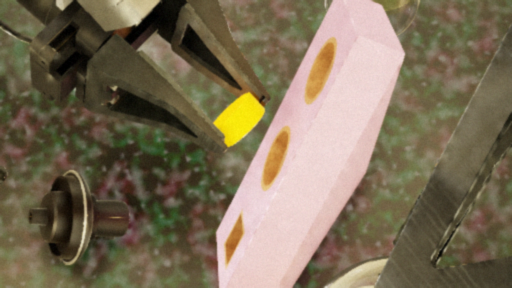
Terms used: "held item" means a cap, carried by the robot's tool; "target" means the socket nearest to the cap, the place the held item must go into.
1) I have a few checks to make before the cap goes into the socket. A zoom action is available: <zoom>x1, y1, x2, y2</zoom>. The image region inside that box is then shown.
<zoom>160, 60, 310, 210</zoom>
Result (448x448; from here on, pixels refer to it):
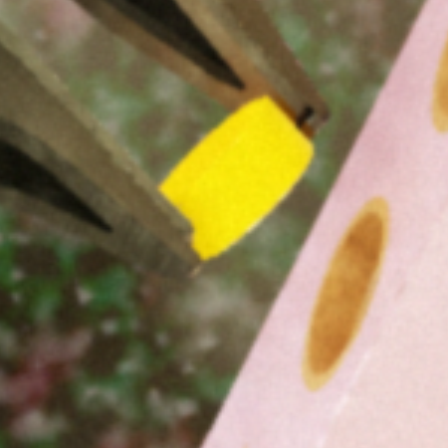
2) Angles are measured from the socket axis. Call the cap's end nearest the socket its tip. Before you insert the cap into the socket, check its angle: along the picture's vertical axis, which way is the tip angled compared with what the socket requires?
Down
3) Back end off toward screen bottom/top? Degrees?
Toward screen top, 25°
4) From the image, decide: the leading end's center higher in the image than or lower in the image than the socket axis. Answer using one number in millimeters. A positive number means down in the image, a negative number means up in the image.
-8.9
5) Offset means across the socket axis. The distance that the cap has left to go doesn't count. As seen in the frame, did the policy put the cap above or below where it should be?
Above
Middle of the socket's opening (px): (345, 293)
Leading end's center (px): (256, 205)
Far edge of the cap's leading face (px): (241, 201)
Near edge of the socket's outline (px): (366, 302)
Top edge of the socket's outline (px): (375, 210)
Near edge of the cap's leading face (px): (273, 210)
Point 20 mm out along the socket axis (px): (240, 254)
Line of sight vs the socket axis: 75°
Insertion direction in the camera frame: [0.91, 0.34, 0.24]
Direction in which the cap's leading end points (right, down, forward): [0.68, 0.71, 0.19]
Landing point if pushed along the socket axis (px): (360, 244)
